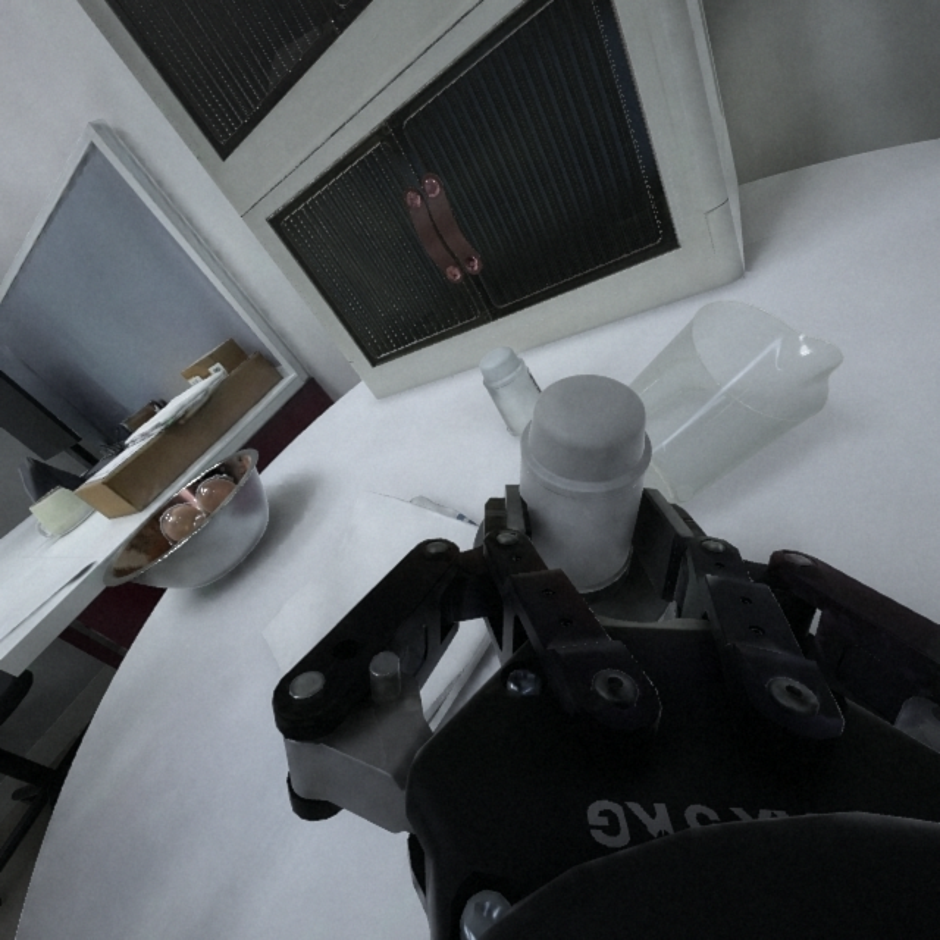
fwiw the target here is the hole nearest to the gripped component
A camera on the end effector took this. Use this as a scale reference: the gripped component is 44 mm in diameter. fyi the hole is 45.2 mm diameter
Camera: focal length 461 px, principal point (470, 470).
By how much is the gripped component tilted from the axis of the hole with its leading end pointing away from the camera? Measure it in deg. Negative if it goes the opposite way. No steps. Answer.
-1.5
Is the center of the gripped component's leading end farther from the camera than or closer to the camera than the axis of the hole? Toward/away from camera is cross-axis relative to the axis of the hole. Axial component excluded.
Farther
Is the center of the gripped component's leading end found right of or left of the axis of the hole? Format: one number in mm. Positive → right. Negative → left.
0.4
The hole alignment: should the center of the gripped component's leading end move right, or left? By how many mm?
Left, 0.4 mm
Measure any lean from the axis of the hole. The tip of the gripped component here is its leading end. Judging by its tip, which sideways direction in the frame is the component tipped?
Left
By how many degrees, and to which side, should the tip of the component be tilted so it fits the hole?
3.4° to the right
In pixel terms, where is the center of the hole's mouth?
(570, 551)
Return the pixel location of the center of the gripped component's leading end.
(571, 541)
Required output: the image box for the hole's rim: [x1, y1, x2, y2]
[512, 505, 630, 606]
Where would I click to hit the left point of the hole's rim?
(512, 547)
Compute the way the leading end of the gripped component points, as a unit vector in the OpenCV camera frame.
[0.08, 0.66, 0.75]
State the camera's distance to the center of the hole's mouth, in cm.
18.8 cm
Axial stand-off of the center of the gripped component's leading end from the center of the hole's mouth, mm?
6.2 mm
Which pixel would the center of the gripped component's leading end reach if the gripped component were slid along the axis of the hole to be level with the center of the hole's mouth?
(571, 549)
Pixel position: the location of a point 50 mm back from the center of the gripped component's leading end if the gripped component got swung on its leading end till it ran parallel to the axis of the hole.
(574, 454)
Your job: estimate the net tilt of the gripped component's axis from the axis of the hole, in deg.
3.7°
